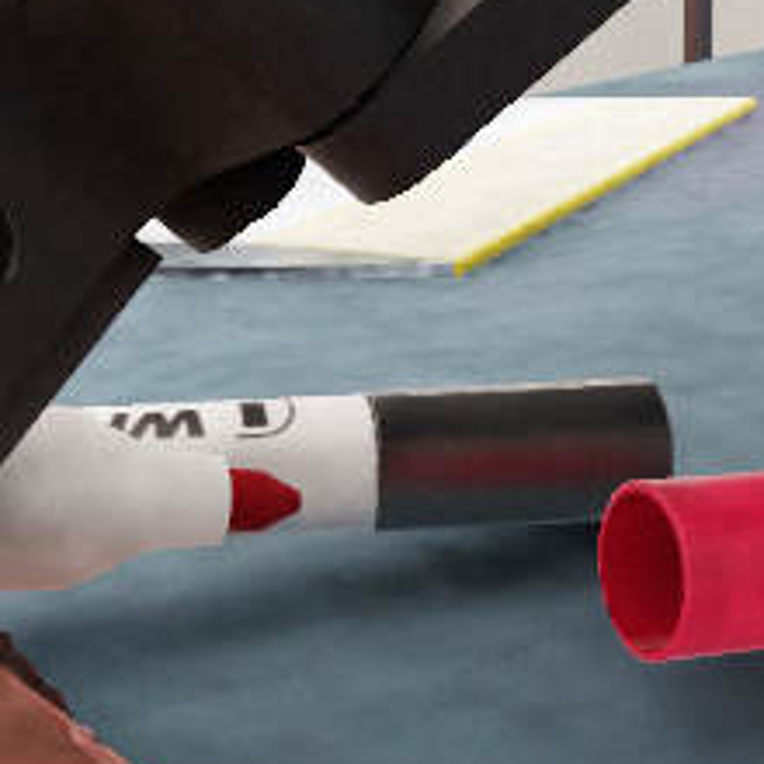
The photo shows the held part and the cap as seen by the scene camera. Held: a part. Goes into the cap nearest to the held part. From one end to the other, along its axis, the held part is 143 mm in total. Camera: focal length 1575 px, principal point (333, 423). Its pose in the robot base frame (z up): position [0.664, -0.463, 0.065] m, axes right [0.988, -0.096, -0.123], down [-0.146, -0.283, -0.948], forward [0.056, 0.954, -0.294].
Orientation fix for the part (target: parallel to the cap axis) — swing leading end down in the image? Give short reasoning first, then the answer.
Leading end at (298, 501)
10 mm back along its center line: (164, 499)
If it were straight, that would be at (164, 510)
The difference has a component of 11.6 px up in the image
At about 14.06 px/mm, that's 11.6 / 14.06 = 0.8 mm
Its rear end leans asin(0.8 / 10) = 5° that way, so its leading end points down in the image
Answer: no

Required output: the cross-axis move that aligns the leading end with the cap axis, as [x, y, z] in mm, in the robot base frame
[-1.3, 0.0, -8.0]

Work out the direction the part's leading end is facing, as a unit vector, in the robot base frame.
[0.95, 0.22, -0.24]

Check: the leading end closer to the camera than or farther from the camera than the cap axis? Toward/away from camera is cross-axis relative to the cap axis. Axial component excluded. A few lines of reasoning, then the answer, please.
Leading end at (298, 501), cap at (640, 571)
Gap along the axis ≈ 29.3 mm
Pushed straight in, it lands at (650, 475)
Its miss has a component of 19.0 px closer to the camera
Scale that way ≈ 6.3 px/mm
Offset = 19.0 / 6.3 = 3.0 mm
Answer: closer

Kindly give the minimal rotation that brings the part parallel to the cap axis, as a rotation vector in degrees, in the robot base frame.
[1, -5, 0]

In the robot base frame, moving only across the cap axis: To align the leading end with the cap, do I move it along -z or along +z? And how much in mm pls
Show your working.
Move down in the image ≈ 7.5 mm, along [-0.07, -0.37, -0.93]
Move farther from the camera ≈ 3.0 mm, along [-0.27, 0.90, -0.34]
z: 7.5 × -0.93 + 3.0 × -0.34 = -8.0 mm
Answer: 8.0 mm -z

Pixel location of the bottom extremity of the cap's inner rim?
(648, 652)

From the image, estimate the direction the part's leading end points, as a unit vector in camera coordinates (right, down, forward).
[0.94, 0.03, 0.33]

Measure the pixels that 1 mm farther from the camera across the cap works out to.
6.2

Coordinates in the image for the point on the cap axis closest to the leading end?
(294, 604)

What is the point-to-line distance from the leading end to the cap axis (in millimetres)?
8.1
